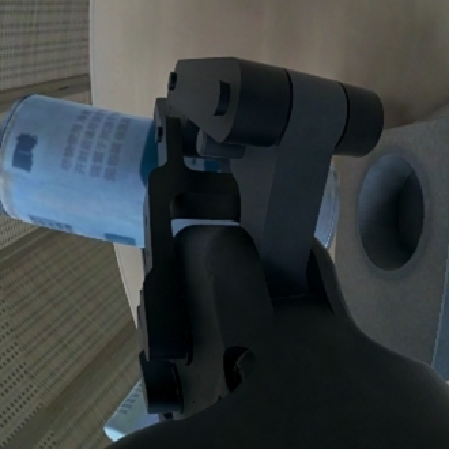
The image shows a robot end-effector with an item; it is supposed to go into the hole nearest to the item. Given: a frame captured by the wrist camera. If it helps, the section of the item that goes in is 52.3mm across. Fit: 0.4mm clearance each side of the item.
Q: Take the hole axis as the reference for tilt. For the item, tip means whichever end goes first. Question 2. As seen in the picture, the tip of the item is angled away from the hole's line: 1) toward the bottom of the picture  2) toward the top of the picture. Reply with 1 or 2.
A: 1
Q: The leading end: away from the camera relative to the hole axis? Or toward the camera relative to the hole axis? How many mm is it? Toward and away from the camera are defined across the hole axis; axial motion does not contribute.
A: away, 14 mm
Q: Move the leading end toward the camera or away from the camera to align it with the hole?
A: toward
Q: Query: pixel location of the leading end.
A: (314, 210)
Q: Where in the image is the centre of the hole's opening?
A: (386, 212)
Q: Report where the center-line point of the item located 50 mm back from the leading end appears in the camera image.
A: (203, 193)
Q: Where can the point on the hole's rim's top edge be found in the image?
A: (387, 155)
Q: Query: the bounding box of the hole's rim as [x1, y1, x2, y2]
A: [358, 154, 424, 270]
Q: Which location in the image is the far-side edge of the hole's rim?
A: (358, 212)
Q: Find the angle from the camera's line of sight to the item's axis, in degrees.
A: 67 degrees
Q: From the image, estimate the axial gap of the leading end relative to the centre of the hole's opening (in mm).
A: 30 mm
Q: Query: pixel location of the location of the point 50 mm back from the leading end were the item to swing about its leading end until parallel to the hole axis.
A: (202, 204)
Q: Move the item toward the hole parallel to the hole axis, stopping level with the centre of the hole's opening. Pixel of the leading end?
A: (370, 212)
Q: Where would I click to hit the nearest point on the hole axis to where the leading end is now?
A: (327, 211)
